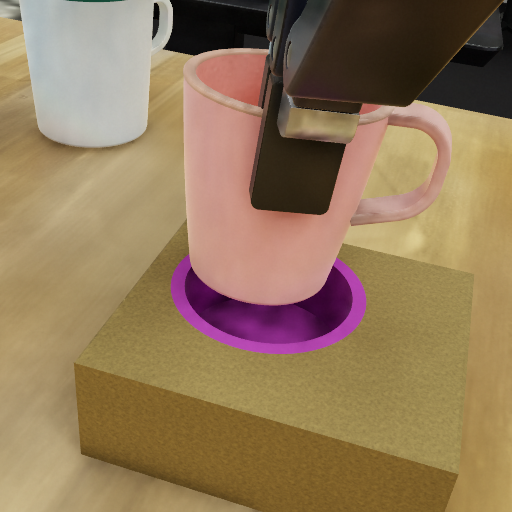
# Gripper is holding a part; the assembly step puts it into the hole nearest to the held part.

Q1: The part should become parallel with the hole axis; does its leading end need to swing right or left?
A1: right

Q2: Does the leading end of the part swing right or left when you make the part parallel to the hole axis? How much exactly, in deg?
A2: 3.1° right
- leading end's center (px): (258, 267)

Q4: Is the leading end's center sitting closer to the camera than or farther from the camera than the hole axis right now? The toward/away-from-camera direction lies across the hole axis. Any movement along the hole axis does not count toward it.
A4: farther
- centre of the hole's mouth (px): (268, 287)

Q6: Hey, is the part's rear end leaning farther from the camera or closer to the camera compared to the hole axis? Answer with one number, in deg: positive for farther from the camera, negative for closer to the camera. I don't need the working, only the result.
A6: 3.0

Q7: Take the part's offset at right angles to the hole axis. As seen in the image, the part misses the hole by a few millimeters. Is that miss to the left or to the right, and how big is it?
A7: To the left, 5 mm

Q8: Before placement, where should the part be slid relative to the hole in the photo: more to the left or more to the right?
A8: It should be slid more to the right.
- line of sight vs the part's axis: 58.2°
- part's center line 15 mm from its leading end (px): (264, 229)
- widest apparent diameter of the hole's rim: 169 px
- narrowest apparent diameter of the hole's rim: 100 px
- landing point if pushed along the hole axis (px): (256, 280)
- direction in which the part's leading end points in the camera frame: [-0.14, 0.85, 0.51]
